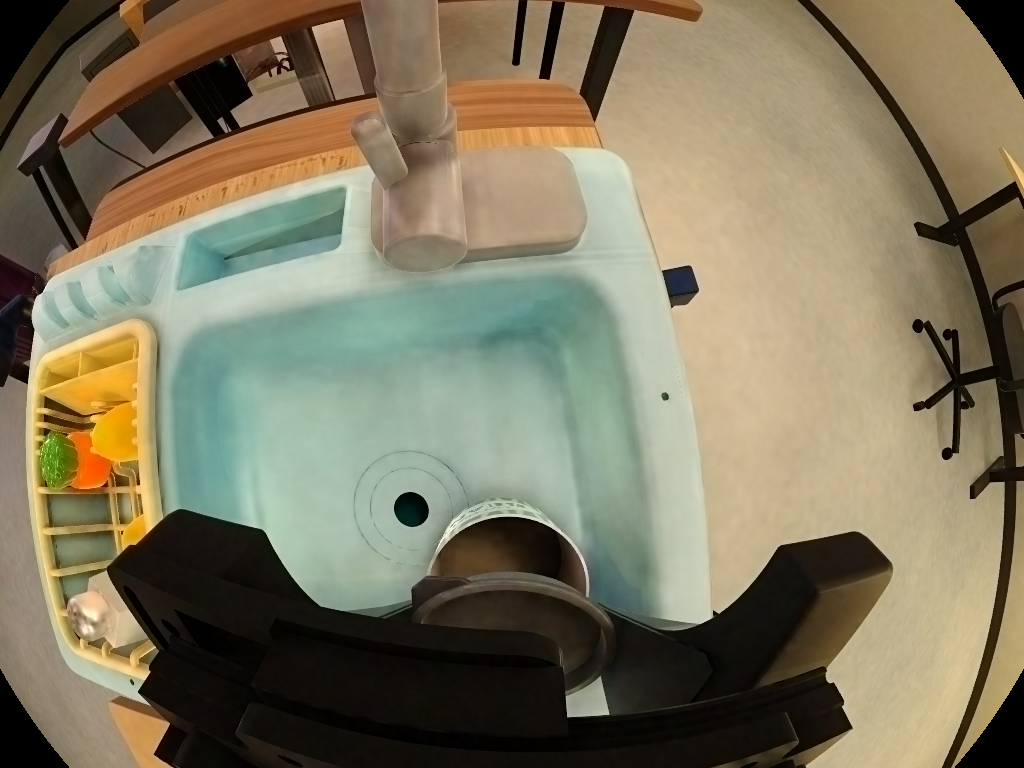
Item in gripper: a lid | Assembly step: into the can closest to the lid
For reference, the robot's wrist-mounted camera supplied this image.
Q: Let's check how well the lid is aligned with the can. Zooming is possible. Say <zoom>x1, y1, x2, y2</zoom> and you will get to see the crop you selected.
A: <zoom>360, 458, 670, 768</zoom>
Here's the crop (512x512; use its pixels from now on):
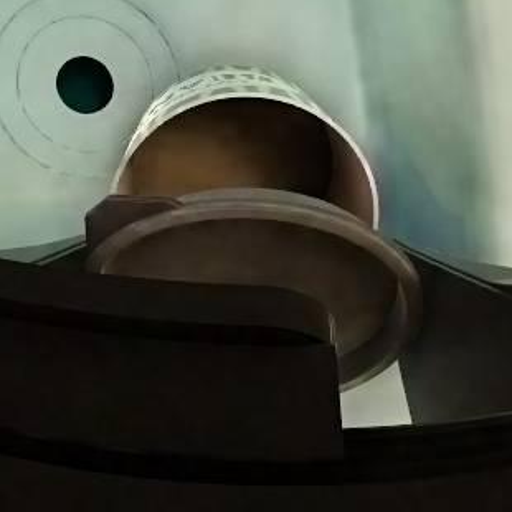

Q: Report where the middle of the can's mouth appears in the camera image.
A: (244, 222)

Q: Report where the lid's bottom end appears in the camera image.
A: (250, 290)

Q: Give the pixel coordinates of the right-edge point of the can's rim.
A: (373, 196)

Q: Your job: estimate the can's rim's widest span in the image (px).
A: 263 px

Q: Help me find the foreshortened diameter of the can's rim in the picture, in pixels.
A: 235 px

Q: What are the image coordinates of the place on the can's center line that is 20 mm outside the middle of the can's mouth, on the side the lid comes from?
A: (251, 255)

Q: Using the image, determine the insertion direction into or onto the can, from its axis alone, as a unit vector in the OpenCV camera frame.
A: [-0.07, 0.17, 0.98]

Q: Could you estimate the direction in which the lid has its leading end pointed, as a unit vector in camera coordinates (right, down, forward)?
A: [0.04, -0.25, 0.97]

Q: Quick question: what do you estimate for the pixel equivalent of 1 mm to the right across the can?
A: 4.5

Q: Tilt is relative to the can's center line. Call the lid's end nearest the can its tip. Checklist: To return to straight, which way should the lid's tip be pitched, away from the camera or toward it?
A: The tip should be pitched 23° away from the camera.

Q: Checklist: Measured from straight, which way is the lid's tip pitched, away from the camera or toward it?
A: The tip is pitched 23° toward the camera.

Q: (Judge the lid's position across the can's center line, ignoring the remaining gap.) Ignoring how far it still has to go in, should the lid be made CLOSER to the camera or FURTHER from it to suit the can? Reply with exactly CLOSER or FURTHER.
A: CLOSER

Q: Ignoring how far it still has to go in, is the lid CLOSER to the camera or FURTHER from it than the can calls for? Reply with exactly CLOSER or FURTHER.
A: FURTHER

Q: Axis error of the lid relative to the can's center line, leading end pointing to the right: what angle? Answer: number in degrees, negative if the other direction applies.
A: 10

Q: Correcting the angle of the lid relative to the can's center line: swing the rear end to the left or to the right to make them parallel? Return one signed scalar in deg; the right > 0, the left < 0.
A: 10

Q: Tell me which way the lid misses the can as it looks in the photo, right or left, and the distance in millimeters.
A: Left, 1 millimeter

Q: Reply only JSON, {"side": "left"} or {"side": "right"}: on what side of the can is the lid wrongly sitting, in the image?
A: {"side": "left"}
